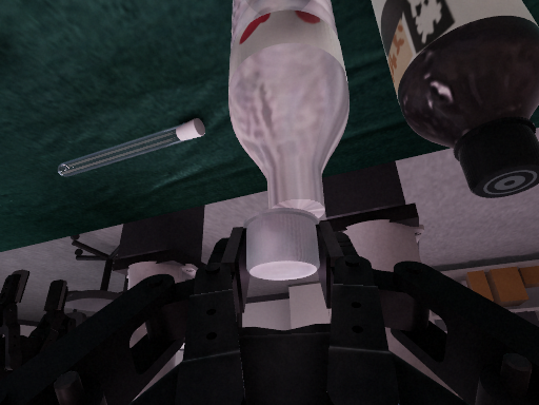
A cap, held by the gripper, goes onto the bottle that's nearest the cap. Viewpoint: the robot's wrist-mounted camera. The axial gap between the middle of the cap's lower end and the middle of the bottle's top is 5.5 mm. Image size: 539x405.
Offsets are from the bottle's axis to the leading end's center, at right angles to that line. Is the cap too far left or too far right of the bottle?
left
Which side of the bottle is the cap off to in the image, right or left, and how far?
Left, 8 mm
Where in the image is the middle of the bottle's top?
[296, 212]
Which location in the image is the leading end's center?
[280, 224]
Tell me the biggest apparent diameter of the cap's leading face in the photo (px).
75 px
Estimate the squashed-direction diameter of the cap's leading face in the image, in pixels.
31 px
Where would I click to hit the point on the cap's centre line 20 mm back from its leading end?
[283, 266]
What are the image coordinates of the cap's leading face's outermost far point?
[282, 238]
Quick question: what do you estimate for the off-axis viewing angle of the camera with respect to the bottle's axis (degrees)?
64°
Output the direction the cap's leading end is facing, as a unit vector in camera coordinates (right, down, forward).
[-0.03, -0.88, 0.46]
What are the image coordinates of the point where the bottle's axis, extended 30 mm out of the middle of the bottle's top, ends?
[301, 276]
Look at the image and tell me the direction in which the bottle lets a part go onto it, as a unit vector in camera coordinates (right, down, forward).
[-0.03, -0.88, 0.47]
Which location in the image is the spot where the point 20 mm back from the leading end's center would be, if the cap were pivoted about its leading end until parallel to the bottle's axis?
[283, 266]
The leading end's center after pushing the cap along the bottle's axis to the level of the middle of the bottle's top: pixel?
[280, 213]
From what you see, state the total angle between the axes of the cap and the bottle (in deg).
0°
